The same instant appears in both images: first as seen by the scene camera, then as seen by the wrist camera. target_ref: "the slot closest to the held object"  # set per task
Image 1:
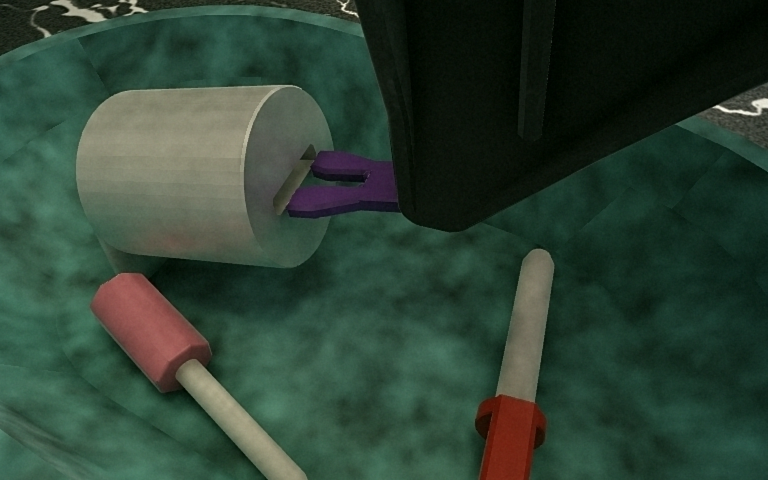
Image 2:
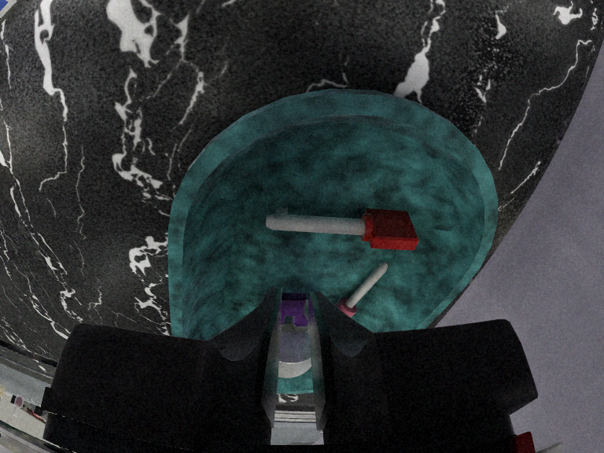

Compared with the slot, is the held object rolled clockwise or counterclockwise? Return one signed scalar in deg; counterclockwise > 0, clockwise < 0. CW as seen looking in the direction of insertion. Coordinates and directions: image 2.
1
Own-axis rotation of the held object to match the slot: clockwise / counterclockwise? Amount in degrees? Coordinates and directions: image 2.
Clockwise, 1 deg
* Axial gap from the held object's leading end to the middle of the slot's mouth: 1 mm
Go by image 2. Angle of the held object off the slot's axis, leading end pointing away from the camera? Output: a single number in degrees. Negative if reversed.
-1
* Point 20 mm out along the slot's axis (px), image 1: (374, 180)
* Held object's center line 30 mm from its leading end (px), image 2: (290, 302)
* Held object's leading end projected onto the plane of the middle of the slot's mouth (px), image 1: (301, 182)
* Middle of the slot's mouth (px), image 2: (290, 328)
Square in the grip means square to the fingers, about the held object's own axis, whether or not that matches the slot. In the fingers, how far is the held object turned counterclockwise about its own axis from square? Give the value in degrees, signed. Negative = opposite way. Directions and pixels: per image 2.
1
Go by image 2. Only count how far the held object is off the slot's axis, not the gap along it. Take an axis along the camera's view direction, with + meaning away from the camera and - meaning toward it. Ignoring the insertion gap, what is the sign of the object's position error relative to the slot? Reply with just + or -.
+
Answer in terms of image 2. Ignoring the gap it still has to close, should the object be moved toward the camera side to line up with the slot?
Yes
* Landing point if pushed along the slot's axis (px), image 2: (288, 324)
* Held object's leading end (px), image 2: (288, 323)
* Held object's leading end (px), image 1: (303, 182)
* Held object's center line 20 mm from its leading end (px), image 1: (381, 185)
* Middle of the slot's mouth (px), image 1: (295, 178)
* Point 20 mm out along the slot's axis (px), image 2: (293, 315)
